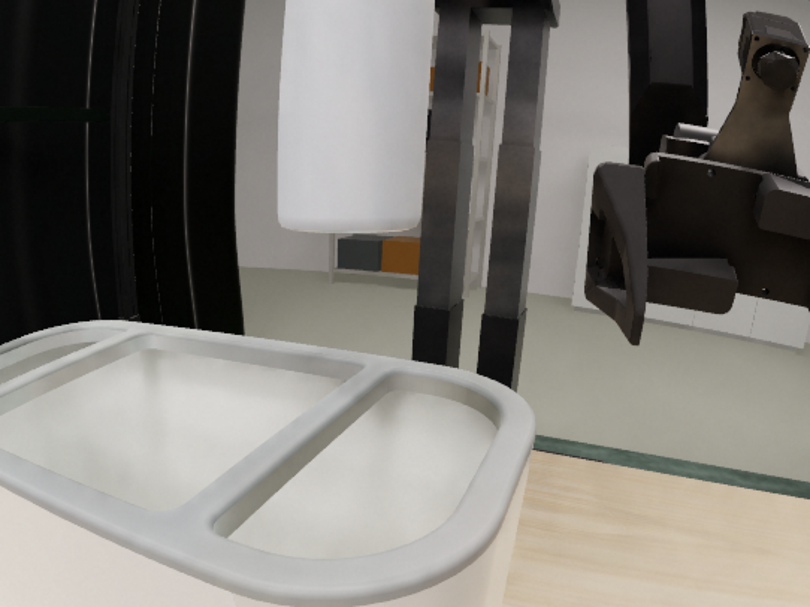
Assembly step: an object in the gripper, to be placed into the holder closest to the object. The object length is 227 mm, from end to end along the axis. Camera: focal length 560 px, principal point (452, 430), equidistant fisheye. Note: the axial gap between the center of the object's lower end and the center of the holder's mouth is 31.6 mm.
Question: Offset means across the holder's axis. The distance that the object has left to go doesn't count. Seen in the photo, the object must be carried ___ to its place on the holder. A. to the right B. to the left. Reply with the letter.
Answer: A
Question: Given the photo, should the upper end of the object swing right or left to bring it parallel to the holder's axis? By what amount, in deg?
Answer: 1 deg right
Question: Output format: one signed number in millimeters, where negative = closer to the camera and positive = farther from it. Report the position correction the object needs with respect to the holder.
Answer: -18.2
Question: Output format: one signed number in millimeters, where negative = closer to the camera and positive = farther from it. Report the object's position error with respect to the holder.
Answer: 18.2
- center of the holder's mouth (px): (397, 439)
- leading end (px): (348, 226)
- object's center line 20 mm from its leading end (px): (353, 112)
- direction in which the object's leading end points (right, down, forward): [-0.06, 0.90, 0.44]
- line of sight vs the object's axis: 85 deg
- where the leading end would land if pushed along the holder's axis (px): (346, 395)
